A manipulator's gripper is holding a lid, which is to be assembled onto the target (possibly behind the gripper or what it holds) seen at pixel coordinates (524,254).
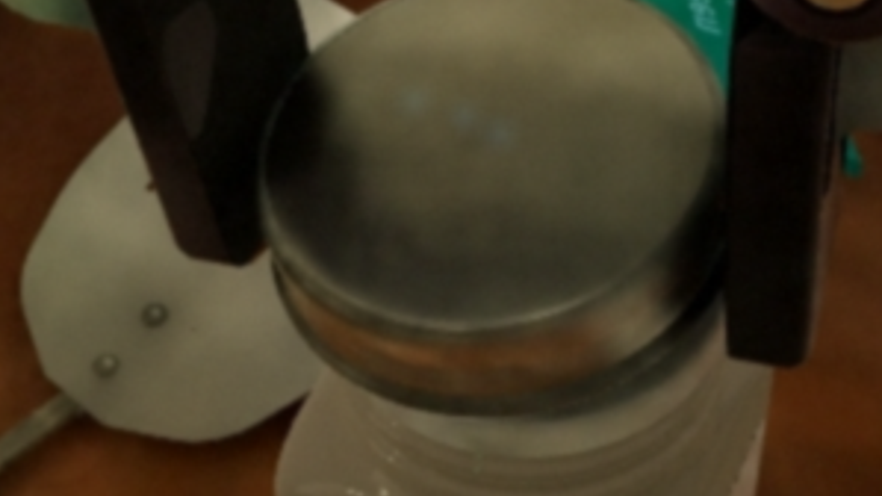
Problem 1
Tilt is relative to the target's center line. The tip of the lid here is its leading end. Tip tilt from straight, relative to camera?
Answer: 7° away from the camera.

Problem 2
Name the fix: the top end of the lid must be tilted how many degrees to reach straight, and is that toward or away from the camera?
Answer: 7 degrees away from the camera

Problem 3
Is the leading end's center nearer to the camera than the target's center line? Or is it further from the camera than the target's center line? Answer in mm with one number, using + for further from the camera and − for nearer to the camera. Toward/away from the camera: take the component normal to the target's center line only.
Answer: 1

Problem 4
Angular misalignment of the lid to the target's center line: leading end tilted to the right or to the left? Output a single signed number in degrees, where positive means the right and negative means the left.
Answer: 6

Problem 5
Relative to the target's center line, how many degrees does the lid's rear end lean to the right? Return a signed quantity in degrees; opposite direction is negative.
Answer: -6
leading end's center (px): (502, 207)
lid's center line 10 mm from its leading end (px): (486, 138)
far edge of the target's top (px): (517, 118)
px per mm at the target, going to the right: 10.4
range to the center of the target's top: 14.1 cm
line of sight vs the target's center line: 43°
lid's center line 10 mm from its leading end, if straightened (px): (498, 128)
